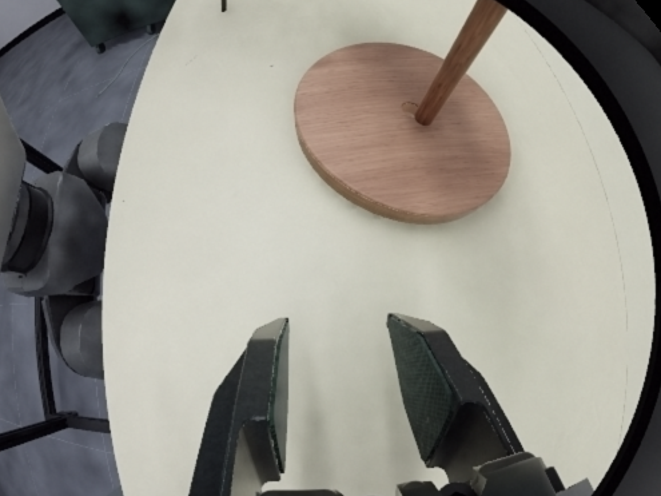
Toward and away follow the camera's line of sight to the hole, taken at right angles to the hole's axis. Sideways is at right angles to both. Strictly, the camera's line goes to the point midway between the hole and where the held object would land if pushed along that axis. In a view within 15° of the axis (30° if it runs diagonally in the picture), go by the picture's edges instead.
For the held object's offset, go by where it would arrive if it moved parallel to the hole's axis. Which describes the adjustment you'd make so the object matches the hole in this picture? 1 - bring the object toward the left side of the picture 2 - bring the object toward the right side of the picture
1
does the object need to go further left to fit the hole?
yes
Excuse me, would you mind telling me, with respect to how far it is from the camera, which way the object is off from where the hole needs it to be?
Too near the camera
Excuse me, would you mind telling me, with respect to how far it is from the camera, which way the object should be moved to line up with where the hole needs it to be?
Farther from the camera
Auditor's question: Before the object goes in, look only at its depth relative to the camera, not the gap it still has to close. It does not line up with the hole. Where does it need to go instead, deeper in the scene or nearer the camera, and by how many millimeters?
Deeper in the scene, 4.5 mm
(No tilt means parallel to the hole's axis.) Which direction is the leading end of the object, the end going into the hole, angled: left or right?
left
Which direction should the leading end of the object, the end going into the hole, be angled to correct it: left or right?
right
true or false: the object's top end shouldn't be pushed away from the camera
false
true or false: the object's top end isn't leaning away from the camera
true
